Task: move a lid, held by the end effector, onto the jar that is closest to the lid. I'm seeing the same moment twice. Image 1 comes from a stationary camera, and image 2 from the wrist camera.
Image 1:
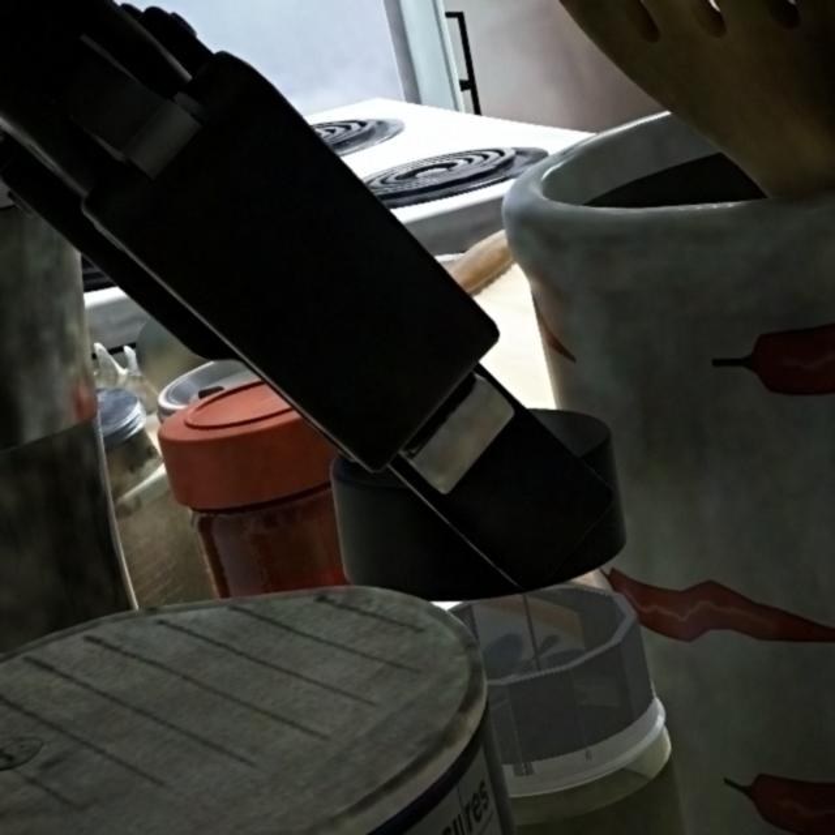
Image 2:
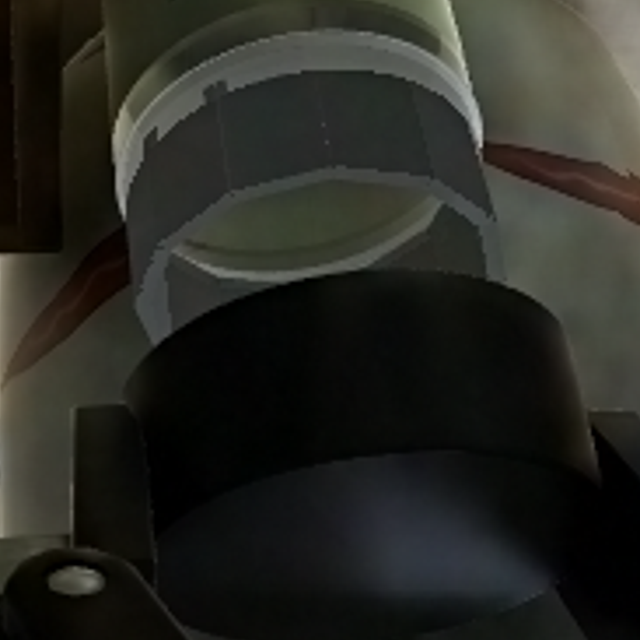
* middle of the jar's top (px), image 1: (514, 630)
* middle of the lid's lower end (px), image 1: (484, 552)
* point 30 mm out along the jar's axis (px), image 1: (481, 474)
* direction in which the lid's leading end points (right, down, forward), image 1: [0.15, 0.96, 0.24]
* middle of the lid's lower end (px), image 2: (339, 395)
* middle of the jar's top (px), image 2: (320, 295)
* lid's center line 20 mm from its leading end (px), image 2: (367, 562)
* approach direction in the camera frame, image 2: [-0.02, -0.78, 0.63]
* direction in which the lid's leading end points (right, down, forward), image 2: [-0.03, -0.82, 0.57]
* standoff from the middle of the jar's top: 16.1 mm
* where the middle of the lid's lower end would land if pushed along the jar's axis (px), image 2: (319, 281)
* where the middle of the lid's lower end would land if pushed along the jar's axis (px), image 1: (503, 635)
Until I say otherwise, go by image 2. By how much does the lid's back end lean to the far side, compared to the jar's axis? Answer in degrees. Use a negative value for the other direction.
4
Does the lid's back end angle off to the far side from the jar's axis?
yes
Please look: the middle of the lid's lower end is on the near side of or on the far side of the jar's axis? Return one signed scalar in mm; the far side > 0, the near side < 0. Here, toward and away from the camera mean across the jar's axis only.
-2.5
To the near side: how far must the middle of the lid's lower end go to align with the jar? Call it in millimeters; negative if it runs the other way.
-2.5
